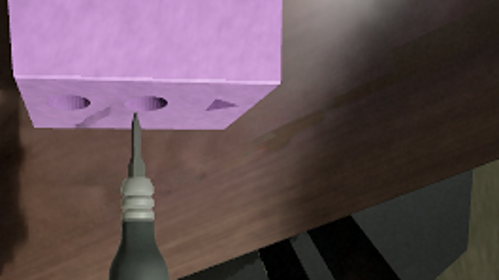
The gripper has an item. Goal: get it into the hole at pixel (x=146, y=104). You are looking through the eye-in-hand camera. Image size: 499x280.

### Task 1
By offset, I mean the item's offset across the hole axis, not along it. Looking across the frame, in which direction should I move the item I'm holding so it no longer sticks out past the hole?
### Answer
To the right.
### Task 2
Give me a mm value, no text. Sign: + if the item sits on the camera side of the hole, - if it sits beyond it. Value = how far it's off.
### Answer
7.1
